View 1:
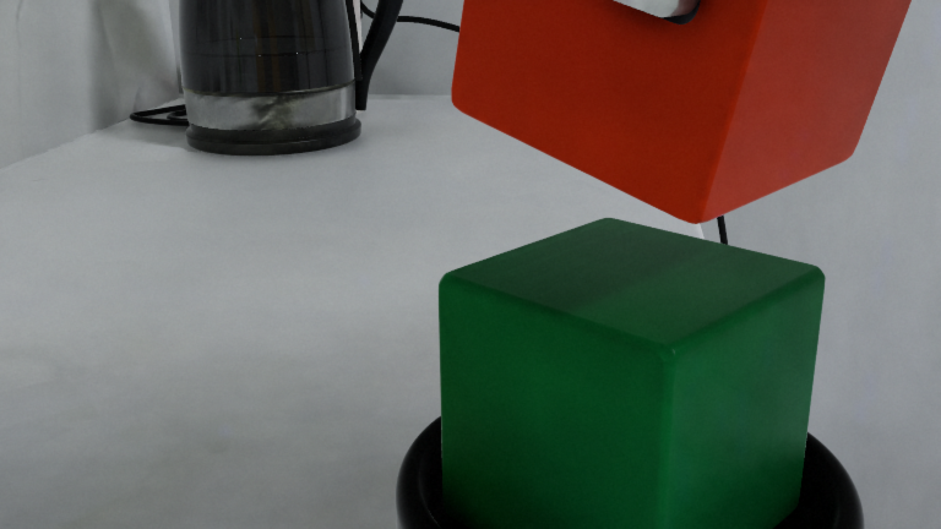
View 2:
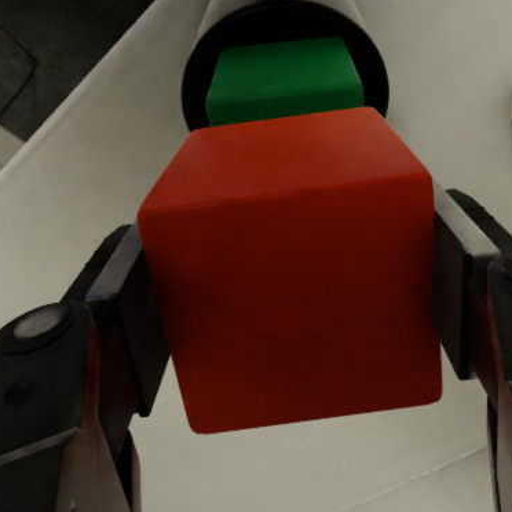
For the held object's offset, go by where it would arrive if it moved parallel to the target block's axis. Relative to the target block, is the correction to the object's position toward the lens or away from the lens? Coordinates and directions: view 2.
Away from the lens
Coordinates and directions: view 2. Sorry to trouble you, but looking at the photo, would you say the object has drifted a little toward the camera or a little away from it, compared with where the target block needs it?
toward
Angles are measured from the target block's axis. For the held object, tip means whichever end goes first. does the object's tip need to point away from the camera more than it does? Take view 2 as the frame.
no
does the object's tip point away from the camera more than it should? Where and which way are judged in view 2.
yes
